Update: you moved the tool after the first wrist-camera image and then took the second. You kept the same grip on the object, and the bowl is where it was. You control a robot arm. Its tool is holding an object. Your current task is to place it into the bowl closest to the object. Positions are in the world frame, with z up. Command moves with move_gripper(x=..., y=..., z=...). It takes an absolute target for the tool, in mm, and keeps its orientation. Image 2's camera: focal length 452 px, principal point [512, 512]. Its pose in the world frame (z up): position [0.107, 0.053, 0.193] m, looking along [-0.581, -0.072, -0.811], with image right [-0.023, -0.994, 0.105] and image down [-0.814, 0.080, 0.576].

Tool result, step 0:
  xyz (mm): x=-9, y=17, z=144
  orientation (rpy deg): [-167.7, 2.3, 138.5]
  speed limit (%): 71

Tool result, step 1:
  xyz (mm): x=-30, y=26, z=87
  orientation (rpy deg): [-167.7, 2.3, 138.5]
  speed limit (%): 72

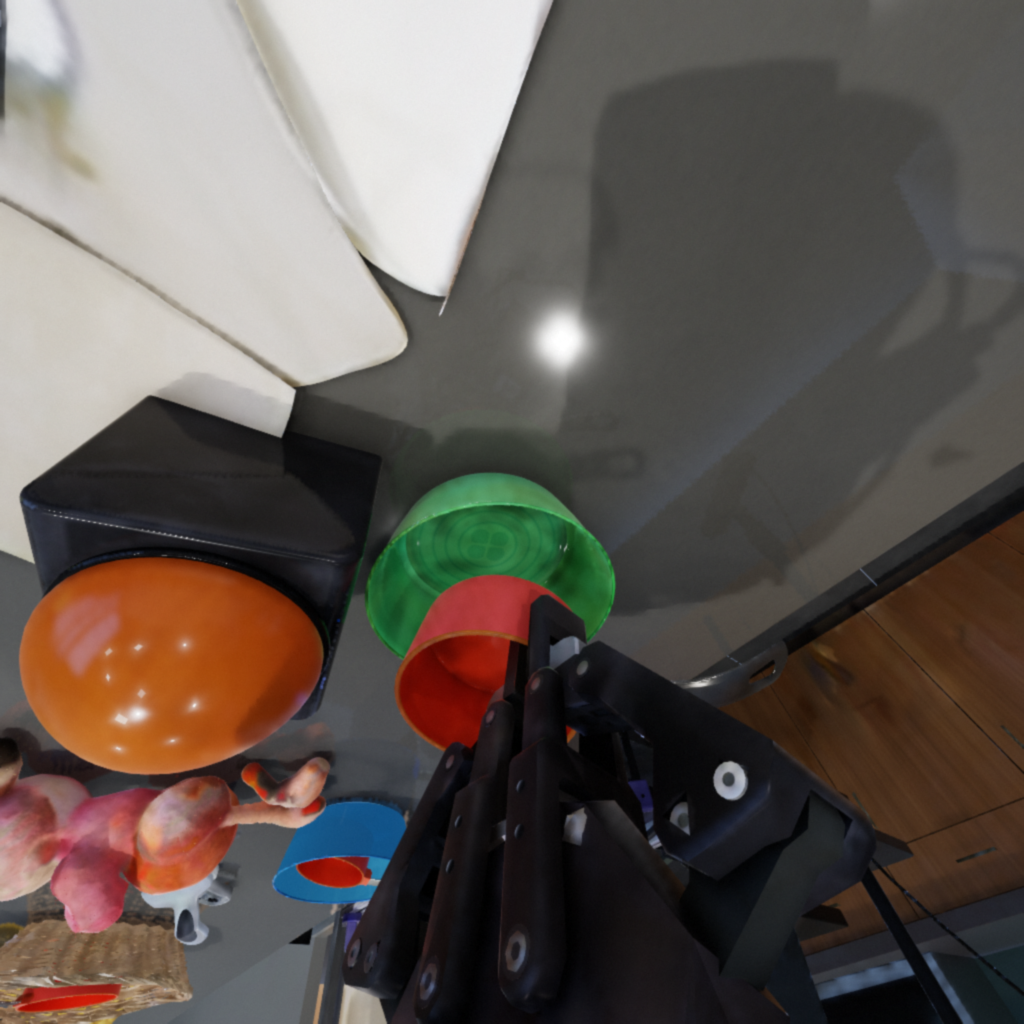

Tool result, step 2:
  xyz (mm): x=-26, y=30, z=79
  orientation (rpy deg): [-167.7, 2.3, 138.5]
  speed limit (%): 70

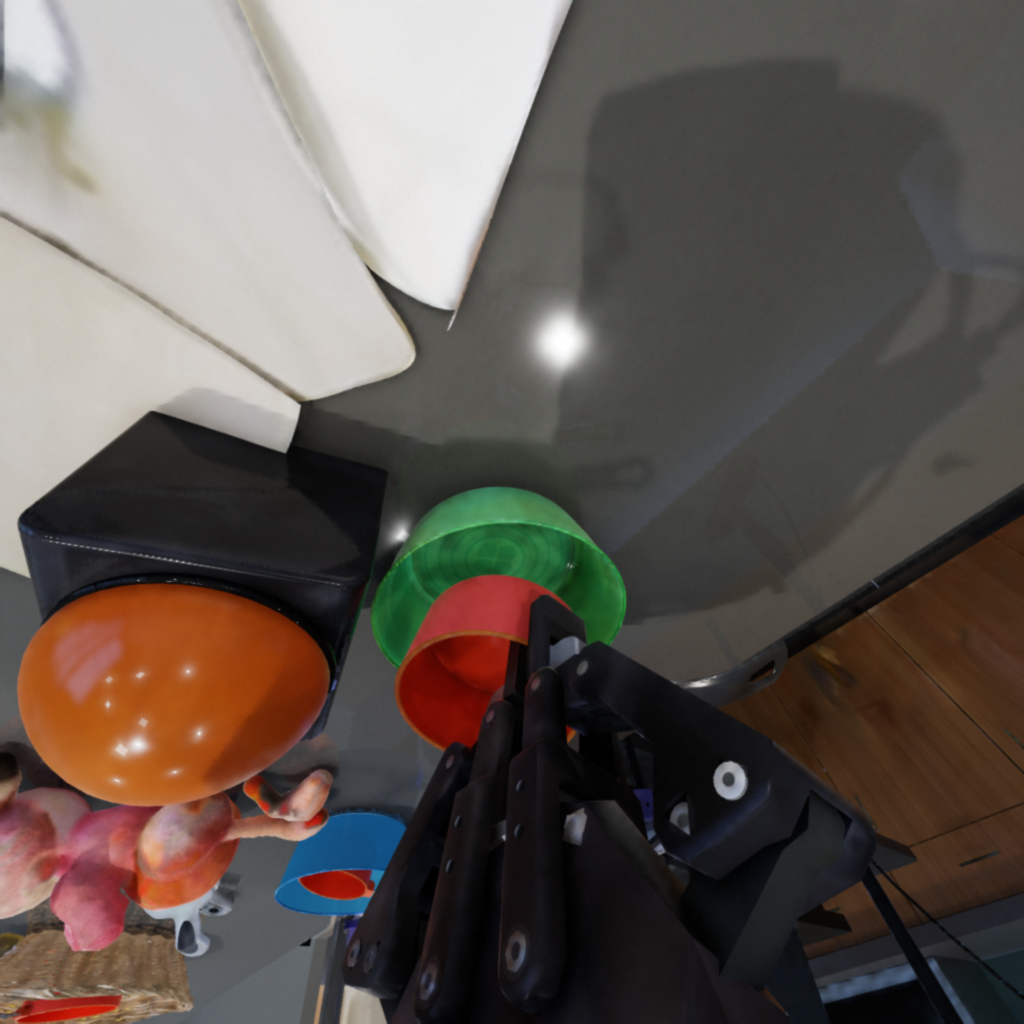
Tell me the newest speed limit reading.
70%
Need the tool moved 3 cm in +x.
move_gripper(x=4, y=30, z=79)
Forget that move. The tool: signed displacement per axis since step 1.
x=4, y=4, z=-8
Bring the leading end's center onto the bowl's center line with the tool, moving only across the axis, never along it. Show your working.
Now at x=-26, y=30, z=79
Move by x=-5, y=1, z=0
x: -26 - 5 = -31
y: 30 + 1 = 31
z: 79 + 0 = 79
Final answer: move_gripper(x=-31, y=31, z=79)
